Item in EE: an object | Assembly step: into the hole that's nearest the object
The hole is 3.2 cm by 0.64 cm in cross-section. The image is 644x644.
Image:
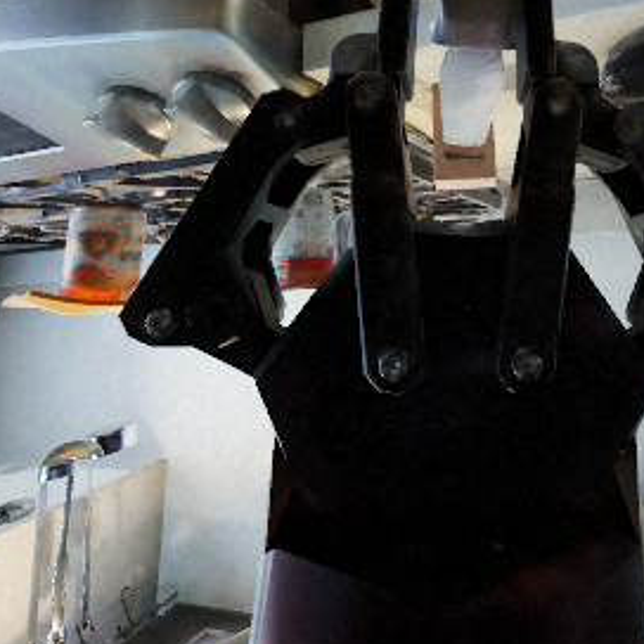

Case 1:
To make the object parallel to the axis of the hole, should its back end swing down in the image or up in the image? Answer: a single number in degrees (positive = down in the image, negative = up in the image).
-1
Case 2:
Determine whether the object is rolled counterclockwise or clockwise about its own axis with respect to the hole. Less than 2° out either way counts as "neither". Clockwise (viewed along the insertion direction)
Clockwise
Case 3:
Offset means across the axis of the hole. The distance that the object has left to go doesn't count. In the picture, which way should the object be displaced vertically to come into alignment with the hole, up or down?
Up
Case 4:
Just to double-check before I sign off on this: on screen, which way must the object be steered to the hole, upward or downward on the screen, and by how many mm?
Upward, 5.5 mm
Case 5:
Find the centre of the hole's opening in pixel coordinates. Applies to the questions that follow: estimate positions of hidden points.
[463, 155]
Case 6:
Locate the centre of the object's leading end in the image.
[464, 144]
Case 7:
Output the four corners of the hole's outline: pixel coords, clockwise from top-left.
[442, 152], [484, 150], [484, 158], [443, 160]
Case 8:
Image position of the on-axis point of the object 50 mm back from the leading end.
[465, 123]
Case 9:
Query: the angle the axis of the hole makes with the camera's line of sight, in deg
14°
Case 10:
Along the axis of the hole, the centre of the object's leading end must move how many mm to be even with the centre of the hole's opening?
Hard to tell from nearly end-on: probably 41 to 78 mm. A side view would help.
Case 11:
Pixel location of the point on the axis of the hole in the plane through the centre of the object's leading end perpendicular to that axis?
[464, 136]
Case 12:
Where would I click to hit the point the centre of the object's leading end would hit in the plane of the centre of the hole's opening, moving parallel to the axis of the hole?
[464, 162]
